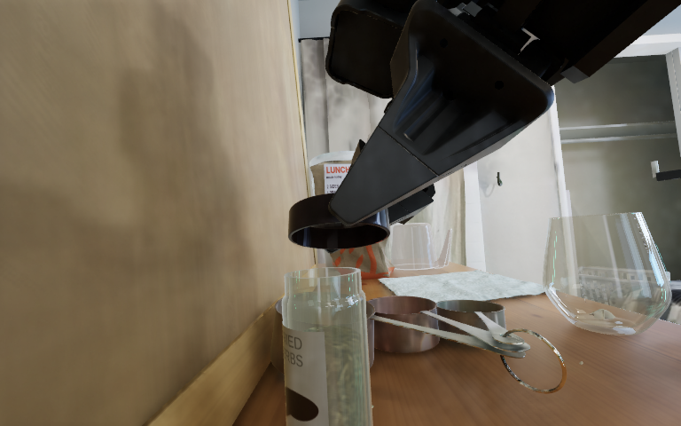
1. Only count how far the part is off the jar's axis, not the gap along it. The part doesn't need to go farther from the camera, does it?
Yes, it does.

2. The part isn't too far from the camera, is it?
No, it isn't.

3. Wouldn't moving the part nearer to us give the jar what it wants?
No

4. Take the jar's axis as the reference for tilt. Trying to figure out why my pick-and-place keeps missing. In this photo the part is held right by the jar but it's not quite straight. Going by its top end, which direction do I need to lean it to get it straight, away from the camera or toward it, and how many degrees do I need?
Toward the camera, 16°

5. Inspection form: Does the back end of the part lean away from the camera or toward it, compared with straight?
The back end leans 16° away from the camera.

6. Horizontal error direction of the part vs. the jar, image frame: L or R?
R
